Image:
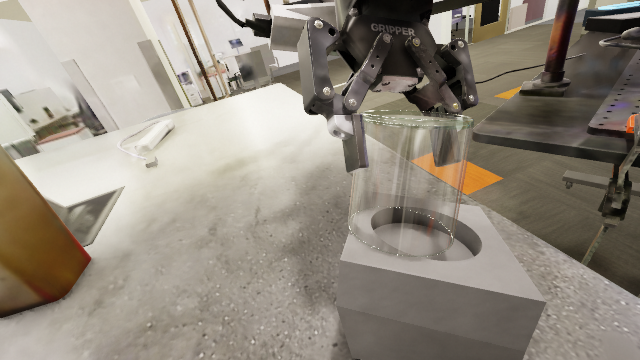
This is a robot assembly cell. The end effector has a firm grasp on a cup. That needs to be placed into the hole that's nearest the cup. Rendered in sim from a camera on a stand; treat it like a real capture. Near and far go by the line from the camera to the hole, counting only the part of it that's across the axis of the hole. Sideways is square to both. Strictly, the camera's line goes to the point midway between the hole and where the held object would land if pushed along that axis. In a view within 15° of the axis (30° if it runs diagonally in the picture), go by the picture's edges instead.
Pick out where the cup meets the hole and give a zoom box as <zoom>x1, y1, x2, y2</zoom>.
<zoom>260, 20, 590, 350</zoom>
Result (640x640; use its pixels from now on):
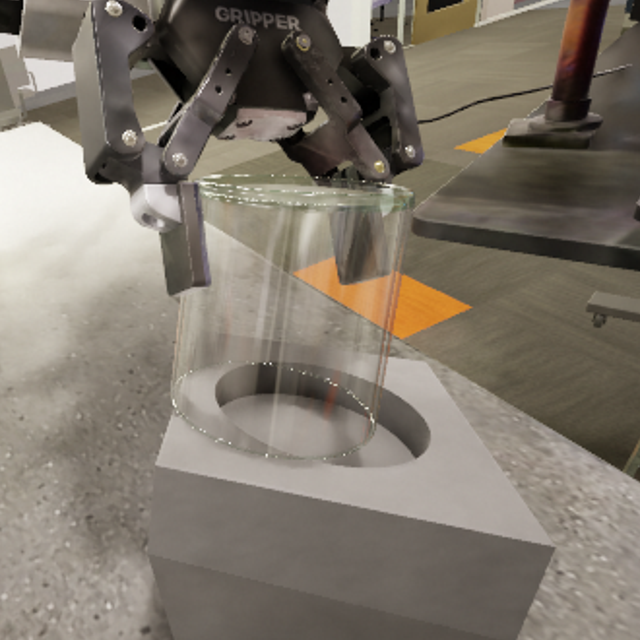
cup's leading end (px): (267, 404)
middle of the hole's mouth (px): (316, 405)
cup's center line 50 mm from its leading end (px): (284, 289)
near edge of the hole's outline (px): (311, 460)
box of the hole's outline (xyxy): [214, 361, 431, 467]
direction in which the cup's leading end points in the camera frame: [-0.03, 0.95, 0.32]
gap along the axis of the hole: 0.7 mm
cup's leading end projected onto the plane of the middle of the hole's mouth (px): (267, 406)
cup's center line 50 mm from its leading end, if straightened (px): (287, 290)
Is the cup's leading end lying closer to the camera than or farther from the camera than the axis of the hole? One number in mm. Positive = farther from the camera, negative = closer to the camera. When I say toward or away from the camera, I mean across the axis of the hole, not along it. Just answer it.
-10.5
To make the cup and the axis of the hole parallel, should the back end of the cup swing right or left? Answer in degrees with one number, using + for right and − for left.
1
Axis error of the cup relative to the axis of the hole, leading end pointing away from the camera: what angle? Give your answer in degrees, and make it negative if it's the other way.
0
